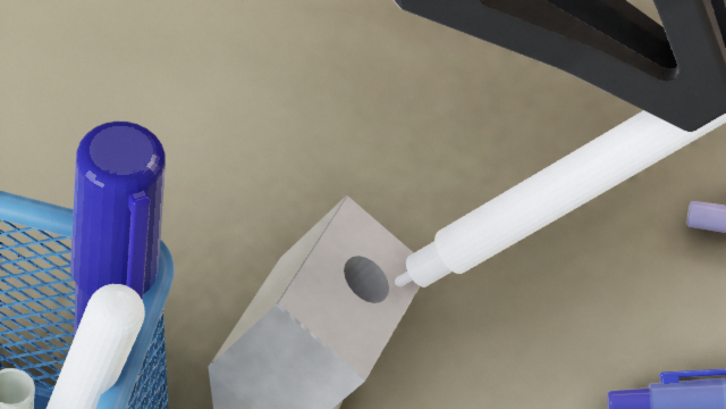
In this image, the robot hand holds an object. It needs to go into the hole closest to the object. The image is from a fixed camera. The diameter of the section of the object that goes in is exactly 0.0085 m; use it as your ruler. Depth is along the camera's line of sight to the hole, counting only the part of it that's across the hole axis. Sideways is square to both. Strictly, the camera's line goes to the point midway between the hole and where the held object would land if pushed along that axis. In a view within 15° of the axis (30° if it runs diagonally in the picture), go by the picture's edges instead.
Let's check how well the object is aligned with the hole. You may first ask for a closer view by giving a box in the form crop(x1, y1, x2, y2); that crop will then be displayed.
crop(290, 170, 520, 400)
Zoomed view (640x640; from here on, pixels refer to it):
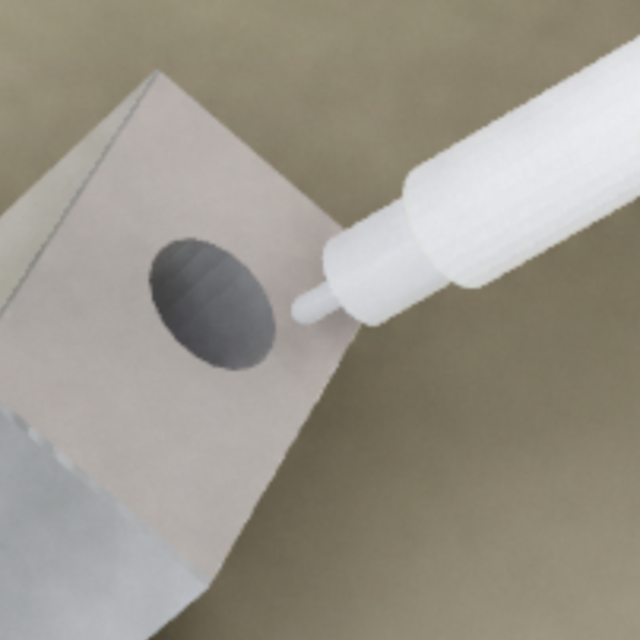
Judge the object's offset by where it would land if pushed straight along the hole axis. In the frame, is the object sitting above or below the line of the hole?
Below
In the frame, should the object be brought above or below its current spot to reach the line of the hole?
Above
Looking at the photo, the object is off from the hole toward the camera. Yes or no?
No
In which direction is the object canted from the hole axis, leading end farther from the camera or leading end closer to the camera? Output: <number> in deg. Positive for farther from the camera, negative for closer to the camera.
-10
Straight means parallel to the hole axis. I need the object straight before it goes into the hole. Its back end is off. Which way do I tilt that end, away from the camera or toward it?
Toward the camera.
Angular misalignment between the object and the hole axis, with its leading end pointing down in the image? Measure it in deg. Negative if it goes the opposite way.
-10
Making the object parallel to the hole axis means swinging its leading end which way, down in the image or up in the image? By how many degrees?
10 degrees down
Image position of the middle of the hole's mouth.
[212, 304]
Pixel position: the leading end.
[294, 316]
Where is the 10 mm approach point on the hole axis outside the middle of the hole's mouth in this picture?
[276, 247]
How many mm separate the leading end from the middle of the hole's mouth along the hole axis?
2.0 mm
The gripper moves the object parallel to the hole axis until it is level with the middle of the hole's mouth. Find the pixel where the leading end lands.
[282, 327]
